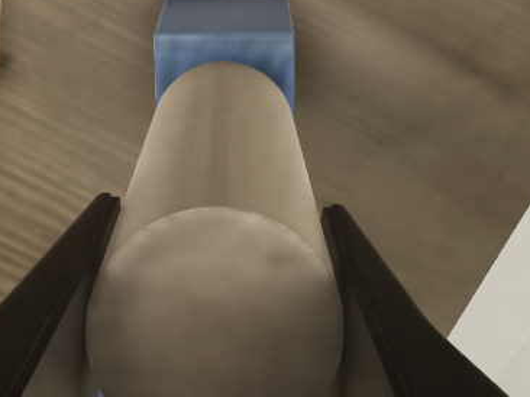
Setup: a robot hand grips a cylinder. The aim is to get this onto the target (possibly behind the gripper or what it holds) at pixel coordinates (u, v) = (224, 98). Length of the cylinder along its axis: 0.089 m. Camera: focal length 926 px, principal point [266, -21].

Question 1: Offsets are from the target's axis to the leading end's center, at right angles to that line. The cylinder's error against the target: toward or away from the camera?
Away
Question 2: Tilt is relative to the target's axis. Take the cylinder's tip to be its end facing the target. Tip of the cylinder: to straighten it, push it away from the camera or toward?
Toward
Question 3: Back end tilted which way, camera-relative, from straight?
Toward the camera.
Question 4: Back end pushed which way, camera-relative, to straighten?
Away from the camera.
